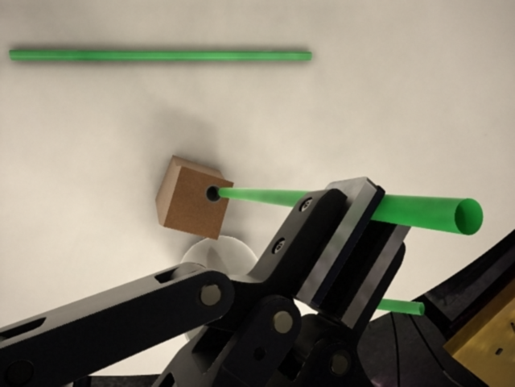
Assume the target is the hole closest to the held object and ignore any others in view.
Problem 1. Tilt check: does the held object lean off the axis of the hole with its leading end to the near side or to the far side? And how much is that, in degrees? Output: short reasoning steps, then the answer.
If it were straight, the held object would be seen about 20° from end-on
It's seen about 12° from end-on
Its back end leans 20 - 12 = 8° to the near side, so its leading end points to the far side
=> Far side, 8 deg
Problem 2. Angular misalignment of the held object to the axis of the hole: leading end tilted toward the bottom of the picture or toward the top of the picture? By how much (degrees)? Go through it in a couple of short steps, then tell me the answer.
Leading end at (222, 192)
50 mm back along its center line: (237, 193)
If it were straight, that would be at (246, 195)
The difference has a component of 0.4 px toward the top of the picture
At about 1.43 px/mm, that's 0.4 / 1.43 = 0.3 mm
Its back end leans asin(0.3 / 50) = 0° that way
=> 0 deg
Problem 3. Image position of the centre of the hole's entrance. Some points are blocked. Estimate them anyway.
(213, 193)
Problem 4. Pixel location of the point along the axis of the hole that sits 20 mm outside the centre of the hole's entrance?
(221, 194)
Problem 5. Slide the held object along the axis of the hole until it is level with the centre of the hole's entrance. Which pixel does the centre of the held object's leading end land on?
(214, 191)
